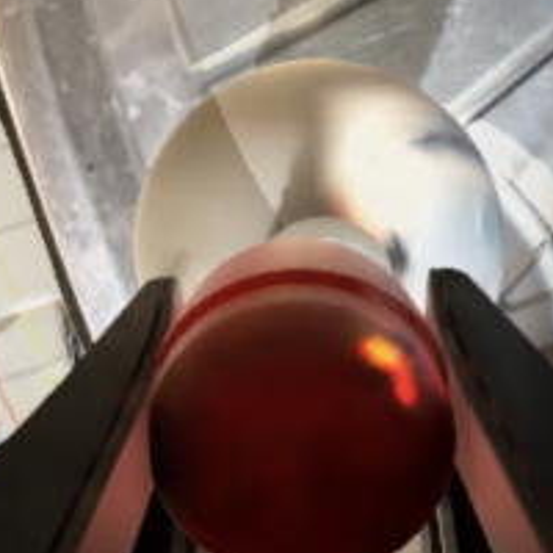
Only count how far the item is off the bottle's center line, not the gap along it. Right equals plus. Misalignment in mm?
-3 mm

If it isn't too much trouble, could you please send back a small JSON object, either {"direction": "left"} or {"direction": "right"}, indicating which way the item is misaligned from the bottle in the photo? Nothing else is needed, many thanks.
{"direction": "left"}

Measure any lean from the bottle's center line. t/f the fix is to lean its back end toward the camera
false

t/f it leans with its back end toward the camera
true

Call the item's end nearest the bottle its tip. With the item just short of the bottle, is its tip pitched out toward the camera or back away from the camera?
Back away from the camera

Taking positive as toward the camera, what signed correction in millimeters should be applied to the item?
-3 mm
